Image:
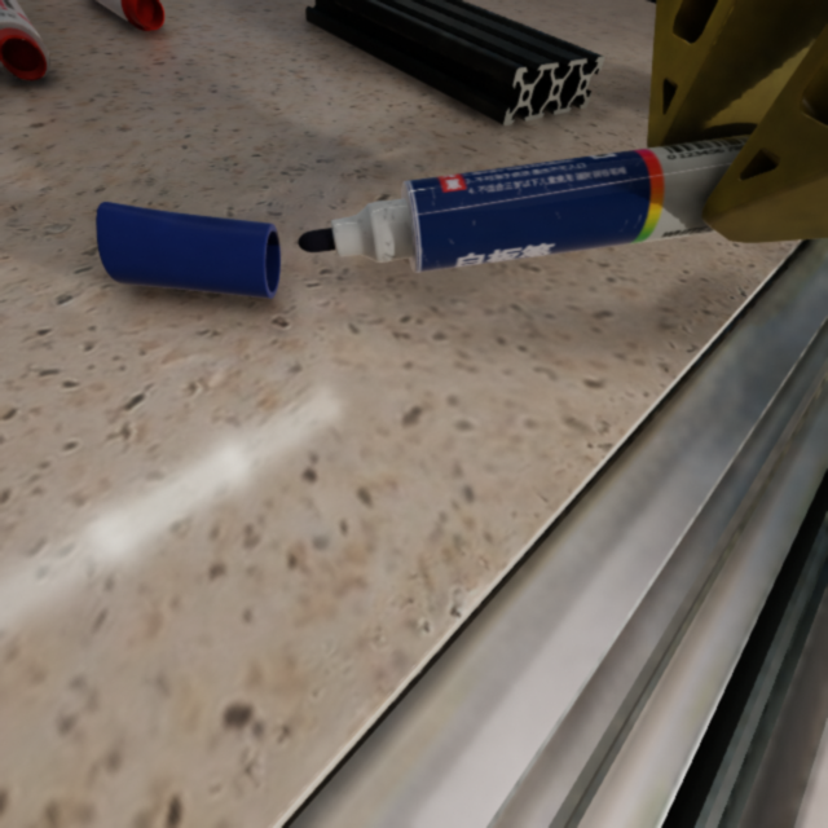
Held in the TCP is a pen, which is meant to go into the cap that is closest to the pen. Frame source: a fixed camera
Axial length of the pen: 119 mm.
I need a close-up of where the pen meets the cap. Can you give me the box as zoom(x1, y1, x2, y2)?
zoom(250, 130, 450, 330)
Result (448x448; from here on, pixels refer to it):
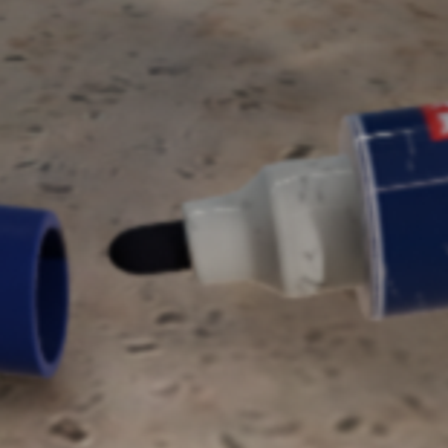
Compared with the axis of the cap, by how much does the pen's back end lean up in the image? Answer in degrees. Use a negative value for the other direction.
+13
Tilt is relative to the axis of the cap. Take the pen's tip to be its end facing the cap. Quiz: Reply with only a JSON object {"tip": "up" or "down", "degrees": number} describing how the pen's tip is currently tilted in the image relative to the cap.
{"tip": "down", "degrees": 13}
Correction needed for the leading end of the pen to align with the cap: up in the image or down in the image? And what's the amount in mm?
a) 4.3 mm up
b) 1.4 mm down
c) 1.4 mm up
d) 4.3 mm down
d
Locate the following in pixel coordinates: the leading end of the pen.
(108, 255)
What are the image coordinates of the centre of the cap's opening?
(52, 296)
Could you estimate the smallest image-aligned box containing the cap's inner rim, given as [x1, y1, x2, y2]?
[36, 227, 66, 363]
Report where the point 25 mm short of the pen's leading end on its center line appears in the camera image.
(367, 220)
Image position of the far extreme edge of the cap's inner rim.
(66, 296)
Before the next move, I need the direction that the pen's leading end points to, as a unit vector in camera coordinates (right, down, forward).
[-0.99, 0.16, -0.07]
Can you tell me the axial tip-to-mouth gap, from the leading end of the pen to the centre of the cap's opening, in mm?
5.3 mm
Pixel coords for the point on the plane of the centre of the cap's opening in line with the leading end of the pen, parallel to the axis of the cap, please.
(51, 249)
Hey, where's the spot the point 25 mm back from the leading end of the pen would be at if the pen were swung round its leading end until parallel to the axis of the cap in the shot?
(369, 284)
